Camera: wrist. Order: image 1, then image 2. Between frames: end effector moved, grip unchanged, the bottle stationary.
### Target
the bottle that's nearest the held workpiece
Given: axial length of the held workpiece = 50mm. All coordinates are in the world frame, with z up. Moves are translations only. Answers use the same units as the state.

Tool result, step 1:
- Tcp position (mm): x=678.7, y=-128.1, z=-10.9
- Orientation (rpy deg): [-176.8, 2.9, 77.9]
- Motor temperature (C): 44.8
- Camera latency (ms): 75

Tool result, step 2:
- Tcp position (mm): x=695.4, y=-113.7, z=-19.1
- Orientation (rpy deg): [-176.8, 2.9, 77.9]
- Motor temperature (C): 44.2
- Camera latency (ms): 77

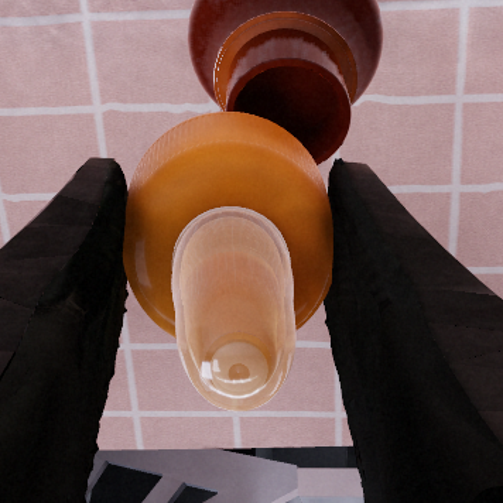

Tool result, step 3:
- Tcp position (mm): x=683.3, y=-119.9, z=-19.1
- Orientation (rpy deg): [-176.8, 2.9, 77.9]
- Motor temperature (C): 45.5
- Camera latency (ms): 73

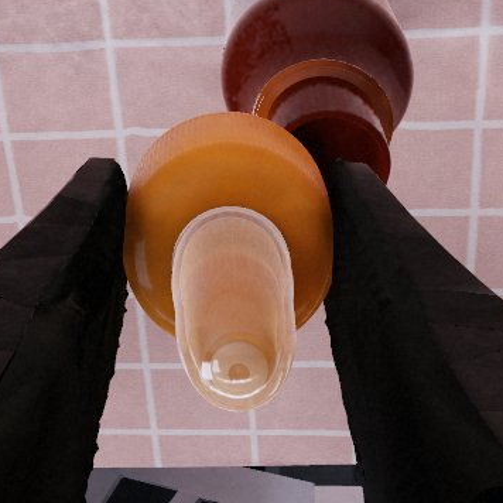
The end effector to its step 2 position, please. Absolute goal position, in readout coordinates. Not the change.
x=695.4, y=-113.7, z=-19.1
